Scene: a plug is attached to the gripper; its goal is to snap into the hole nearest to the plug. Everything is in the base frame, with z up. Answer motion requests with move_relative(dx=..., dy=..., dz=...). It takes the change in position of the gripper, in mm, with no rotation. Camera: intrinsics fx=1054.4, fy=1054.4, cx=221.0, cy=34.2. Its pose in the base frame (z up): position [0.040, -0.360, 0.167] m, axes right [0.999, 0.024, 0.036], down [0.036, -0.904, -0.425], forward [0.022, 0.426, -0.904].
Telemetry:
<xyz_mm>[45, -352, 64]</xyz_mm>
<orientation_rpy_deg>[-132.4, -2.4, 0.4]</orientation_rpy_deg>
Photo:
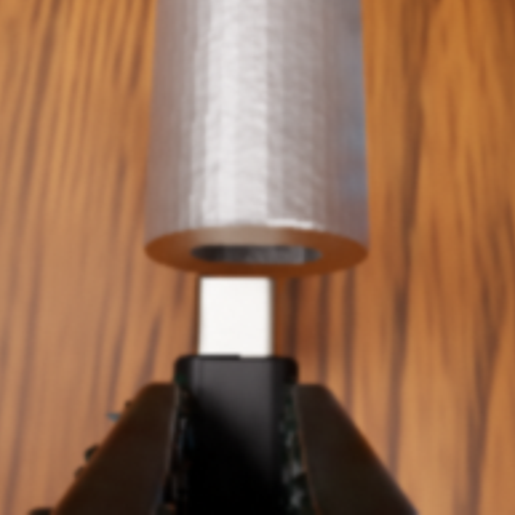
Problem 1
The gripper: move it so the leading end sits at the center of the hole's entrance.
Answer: move_relative(dx=2, dy=2, dz=3)
